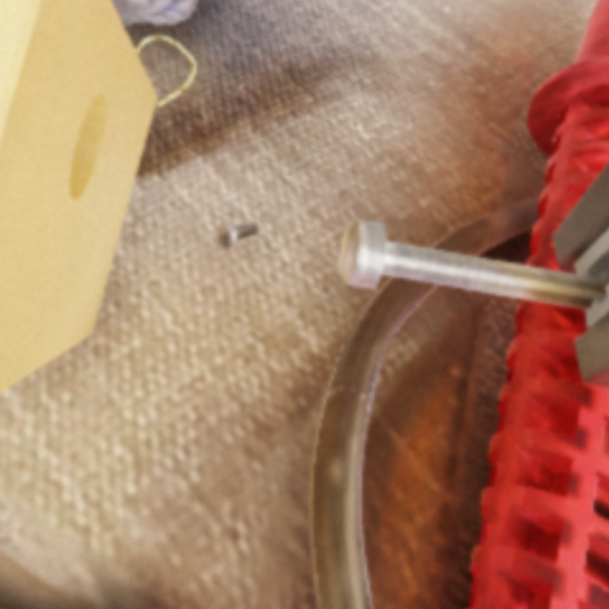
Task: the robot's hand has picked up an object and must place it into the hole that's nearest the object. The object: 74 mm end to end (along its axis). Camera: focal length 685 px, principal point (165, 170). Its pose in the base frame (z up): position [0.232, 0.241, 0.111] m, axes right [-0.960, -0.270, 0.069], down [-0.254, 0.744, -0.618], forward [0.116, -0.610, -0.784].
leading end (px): (343, 250)
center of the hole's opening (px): (88, 146)
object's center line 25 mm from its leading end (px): (579, 292)
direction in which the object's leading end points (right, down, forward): [-0.98, -0.17, 0.06]
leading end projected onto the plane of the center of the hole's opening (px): (74, 177)
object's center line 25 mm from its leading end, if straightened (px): (582, 314)
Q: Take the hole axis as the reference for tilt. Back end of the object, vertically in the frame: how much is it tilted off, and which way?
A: 5°, up
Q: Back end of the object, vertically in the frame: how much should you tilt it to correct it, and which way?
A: 5°, down
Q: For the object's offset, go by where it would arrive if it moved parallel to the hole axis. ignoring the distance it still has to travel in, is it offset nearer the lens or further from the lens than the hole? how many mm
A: nearer the lens, 2.8 mm
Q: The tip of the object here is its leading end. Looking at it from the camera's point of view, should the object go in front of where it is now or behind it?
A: behind
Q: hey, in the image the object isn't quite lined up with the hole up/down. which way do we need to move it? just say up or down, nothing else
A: up
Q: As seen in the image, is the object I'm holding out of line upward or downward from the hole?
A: downward
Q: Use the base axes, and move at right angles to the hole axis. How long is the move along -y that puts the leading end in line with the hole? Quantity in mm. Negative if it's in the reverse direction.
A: +4.8
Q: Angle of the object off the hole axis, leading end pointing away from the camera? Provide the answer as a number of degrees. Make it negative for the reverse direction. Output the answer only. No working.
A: -3
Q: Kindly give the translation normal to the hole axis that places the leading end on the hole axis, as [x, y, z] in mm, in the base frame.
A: [0.0, -4.8, 0.1]
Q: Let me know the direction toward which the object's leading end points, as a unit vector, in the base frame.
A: [0.99, 0.10, -0.01]
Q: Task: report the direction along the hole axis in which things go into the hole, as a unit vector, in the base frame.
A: [1.00, 0.00, 0.00]
